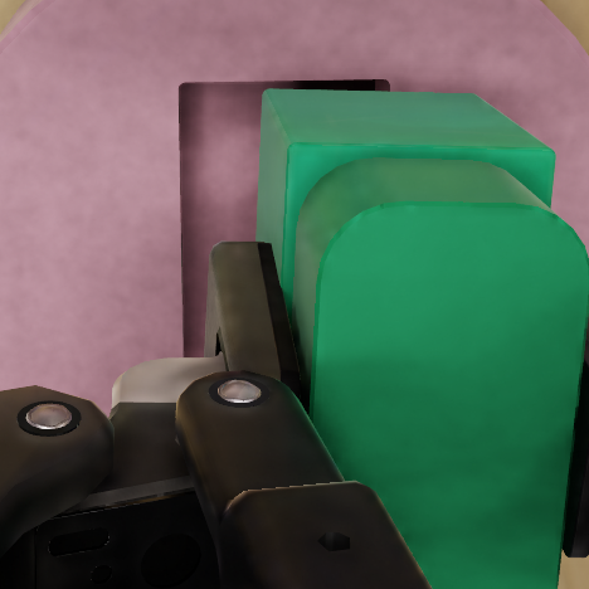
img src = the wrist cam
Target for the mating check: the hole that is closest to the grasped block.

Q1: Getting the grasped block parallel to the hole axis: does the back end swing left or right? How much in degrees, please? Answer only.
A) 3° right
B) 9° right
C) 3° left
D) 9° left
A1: C
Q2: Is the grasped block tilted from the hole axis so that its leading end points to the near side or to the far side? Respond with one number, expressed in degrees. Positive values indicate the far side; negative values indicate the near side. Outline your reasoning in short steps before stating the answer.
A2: If it were straight, the grasped block would be seen about 26° from end-on
It's seen about 21° from end-on
Its back end leans 26 - 21 = 5° to the near side, so its leading end points to the far side
Answer: 5
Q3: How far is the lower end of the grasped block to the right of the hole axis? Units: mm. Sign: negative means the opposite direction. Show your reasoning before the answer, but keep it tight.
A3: Leading end at (357,299), hole at (281,275)
Gap along the axis ≈ 12.5 mm
Pushed straight in, it lands at (347,266)
Its miss has a component of 66.2 px right
Scale that way ≈ 6.36 px/mm
Offset = 66.2 / 6.36 = 10.4 mm
Answer: 10.4
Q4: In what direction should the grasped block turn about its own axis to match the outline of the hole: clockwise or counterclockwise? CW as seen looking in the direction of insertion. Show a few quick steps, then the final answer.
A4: Across its leading end, its midline runs from (253,297) to (461,301)
Matched to the hole, that would run from (253,301) to (461,297)
So it's rolled about 3° clockwise
Answer: counterclockwise
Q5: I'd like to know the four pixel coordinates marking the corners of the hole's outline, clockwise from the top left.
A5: (178,82), (390,79), (375,448), (184,450)
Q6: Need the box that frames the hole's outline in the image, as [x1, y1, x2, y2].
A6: [178, 79, 390, 450]
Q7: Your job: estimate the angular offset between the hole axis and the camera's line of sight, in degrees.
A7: 24°
